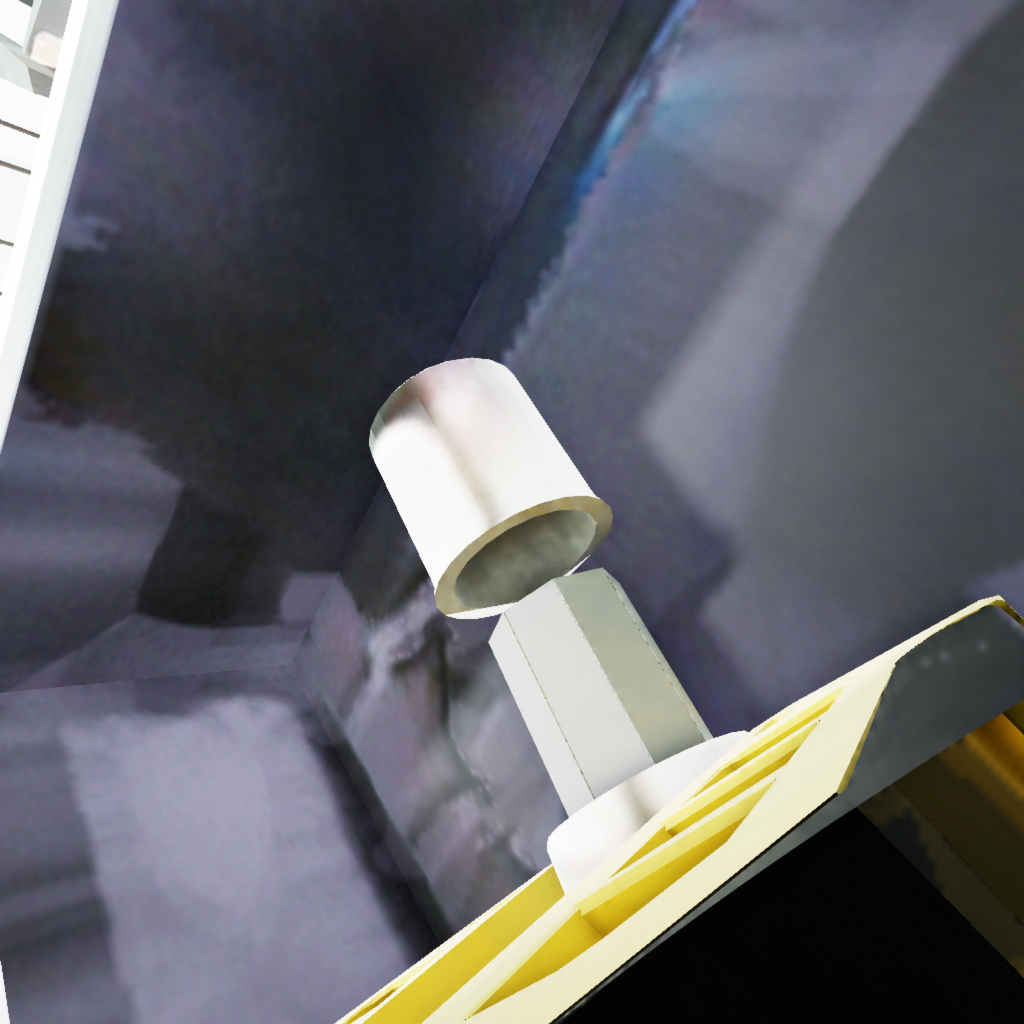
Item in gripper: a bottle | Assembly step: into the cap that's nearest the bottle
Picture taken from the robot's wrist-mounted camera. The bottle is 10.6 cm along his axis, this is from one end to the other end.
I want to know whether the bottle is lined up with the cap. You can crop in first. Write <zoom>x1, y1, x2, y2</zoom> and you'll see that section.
<zoom>290, 410, 750, 870</zoom>
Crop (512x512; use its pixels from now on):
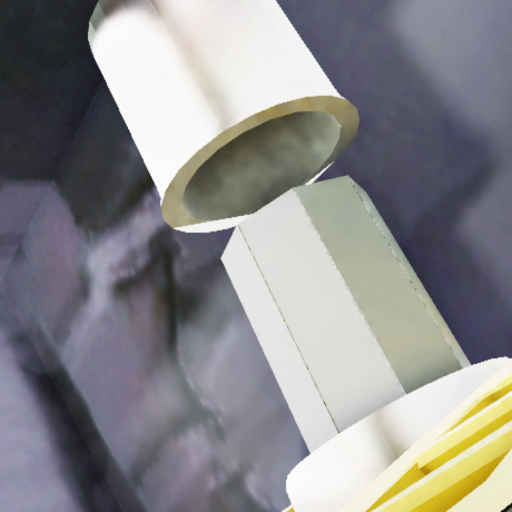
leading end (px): (294, 224)
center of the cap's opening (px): (263, 168)
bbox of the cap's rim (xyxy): [182, 110, 339, 219]
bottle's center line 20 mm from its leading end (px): (387, 397)
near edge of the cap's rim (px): (243, 132)
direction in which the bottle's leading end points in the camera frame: [-0.41, -0.74, 0.53]
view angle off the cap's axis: 65°
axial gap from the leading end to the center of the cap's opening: 5.5 mm
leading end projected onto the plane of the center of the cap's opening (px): (271, 183)
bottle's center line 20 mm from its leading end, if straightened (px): (393, 396)

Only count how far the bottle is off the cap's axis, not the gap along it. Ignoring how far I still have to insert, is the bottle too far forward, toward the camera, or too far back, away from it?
It's too far back.

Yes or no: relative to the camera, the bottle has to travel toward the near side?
Yes

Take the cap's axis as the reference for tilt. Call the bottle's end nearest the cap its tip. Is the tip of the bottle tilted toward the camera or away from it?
away

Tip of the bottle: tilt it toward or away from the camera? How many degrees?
Toward, 3°
